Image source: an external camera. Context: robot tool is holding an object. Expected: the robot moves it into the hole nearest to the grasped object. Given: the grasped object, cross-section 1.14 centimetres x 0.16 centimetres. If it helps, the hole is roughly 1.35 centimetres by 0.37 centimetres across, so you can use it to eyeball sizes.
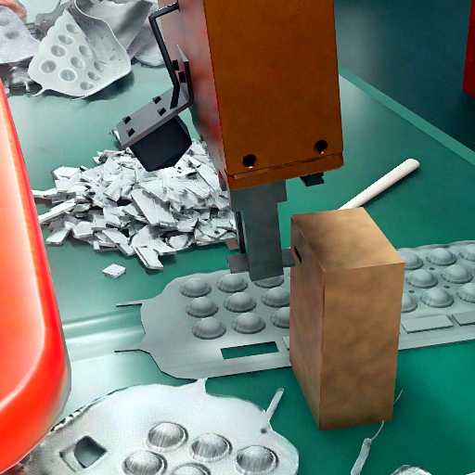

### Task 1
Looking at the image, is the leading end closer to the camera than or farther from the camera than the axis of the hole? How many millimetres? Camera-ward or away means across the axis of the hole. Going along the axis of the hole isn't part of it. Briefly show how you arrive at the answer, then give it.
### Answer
Leading end at (292, 257), hole at (297, 254)
Gap along the axis ≈ 2.6 mm
Pushed straight in, it lands at (298, 256)
Its miss has a component of 0.1 px farther from the camera
Scale that way ≈ 0.48 px/mm
Offset = 0.1 / 0.48 = 0.2 mm
Final answer: 0.2 mm farther

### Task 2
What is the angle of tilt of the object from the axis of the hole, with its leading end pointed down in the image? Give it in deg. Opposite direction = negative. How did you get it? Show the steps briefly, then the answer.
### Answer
Leading end at (292, 257)
30 mm back along its center line: (232, 264)
If it were straight, that would be at (232, 264)
The difference has a component of 0.2 px up in the image
At about 2.08 px/mm, that's 0.2 / 2.08 = 0.1 mm
Its rear end leans asin(0.1 / 30) = 0° that way
Final answer: 0

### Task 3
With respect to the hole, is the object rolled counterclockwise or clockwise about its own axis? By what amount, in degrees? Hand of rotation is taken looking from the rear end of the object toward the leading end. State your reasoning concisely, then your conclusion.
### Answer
Across its leading end, its midline runs from (289, 249) to (295, 265)
Matched to the hole, that would run from (289, 251) to (296, 262)
So it's rolled about 16° clockwise
Final answer: 16 degrees clockwise

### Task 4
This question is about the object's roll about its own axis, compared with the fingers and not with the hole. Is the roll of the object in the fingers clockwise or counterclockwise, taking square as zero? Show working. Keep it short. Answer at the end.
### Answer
Across its leading end, its midline runs from (289, 249) to (295, 265)
Square in the fingers, that would run from (289, 251) to (296, 262)
So it's rolled about 17° clockwise
Final answer: clockwise

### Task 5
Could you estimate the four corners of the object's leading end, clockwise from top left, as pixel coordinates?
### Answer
(290, 247), (295, 264), (295, 266), (289, 250)

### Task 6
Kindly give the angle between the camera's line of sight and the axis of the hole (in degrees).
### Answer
76

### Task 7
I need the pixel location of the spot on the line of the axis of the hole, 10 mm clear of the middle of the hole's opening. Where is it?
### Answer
(278, 256)

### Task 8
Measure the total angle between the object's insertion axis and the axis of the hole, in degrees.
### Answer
1
